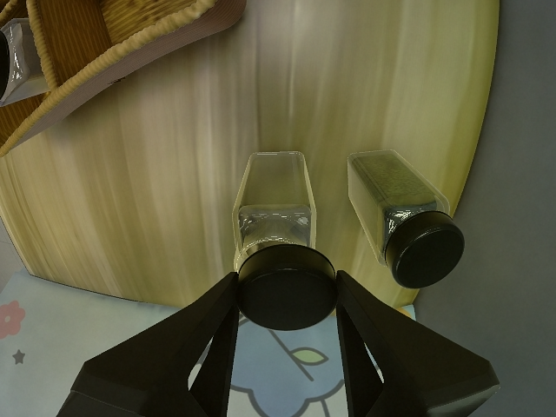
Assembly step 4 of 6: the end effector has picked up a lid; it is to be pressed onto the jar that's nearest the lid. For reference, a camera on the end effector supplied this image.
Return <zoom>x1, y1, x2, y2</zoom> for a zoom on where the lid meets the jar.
<zoom>150, 170, 360, 380</zoom>
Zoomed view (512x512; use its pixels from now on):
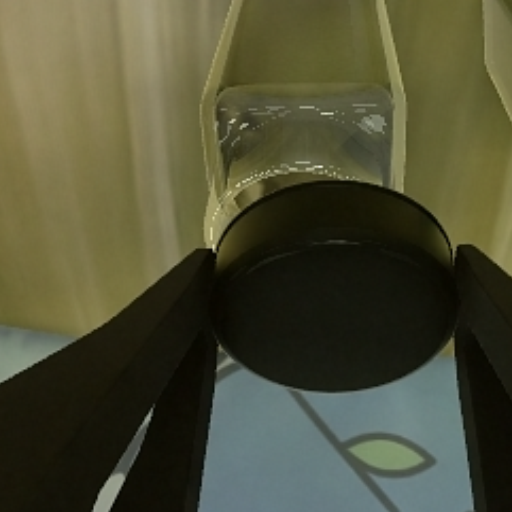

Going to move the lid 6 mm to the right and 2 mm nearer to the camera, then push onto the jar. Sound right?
Not yet. That move goes the wrong way. Shift the lid 6 mm to the left and 2 mm nearer to the camera. Then slide it straight on.

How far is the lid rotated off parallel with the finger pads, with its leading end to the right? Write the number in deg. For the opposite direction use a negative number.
-1

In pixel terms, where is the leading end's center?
(333, 272)

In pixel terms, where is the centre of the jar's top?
(302, 241)

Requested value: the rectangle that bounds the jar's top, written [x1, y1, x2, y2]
[203, 160, 404, 306]

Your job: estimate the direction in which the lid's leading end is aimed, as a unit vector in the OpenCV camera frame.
[0.01, -0.50, 0.87]

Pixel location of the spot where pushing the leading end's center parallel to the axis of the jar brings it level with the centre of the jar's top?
(333, 249)

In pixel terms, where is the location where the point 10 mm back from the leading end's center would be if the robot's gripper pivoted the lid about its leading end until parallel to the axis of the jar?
(334, 314)
